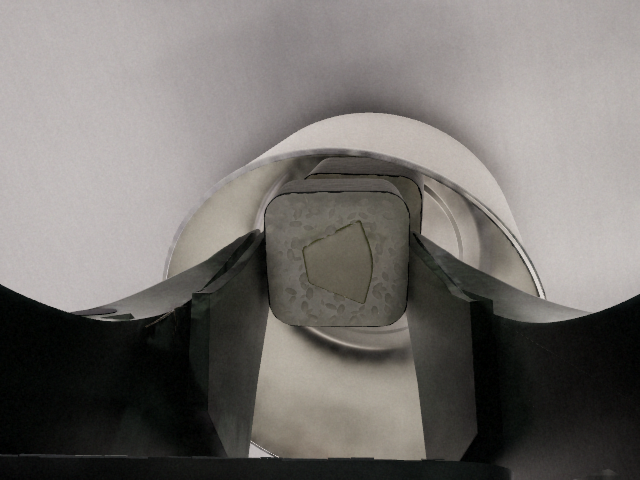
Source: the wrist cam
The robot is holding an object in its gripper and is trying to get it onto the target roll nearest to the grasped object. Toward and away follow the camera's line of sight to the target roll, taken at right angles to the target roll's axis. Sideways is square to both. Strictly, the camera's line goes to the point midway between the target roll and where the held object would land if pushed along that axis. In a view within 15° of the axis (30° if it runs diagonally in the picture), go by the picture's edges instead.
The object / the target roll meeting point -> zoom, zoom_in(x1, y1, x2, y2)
zoom_in(230, 60, 540, 370)
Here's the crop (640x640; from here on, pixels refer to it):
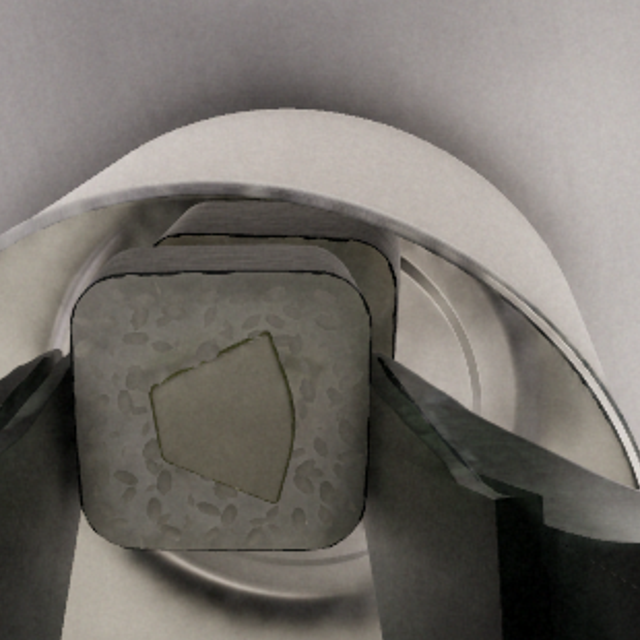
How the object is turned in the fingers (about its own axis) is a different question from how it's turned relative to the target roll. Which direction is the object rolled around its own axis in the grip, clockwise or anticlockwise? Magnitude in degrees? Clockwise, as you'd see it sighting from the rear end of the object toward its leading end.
0°
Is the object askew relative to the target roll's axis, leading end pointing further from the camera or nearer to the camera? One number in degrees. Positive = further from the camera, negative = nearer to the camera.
10
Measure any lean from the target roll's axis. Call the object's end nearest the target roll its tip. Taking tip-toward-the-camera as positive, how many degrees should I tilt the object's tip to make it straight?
10 degrees
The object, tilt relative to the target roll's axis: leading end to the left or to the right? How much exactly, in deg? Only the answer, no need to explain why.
7° left
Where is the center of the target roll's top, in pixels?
[262, 360]
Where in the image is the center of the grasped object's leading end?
[223, 370]
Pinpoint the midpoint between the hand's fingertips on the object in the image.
[220, 314]
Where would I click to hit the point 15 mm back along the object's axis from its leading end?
[221, 399]
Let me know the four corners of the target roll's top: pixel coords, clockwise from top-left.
[134, 232], [400, 240], [385, 482], [146, 461]
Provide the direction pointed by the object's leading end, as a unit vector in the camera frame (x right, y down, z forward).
[0.06, -0.29, 0.96]
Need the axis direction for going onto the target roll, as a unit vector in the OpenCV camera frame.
[0.23, -0.39, 0.89]
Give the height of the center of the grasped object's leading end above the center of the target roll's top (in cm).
0.64
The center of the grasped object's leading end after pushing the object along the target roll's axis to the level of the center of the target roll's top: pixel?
[231, 355]
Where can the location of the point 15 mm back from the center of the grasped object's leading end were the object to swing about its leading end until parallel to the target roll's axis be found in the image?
[203, 410]
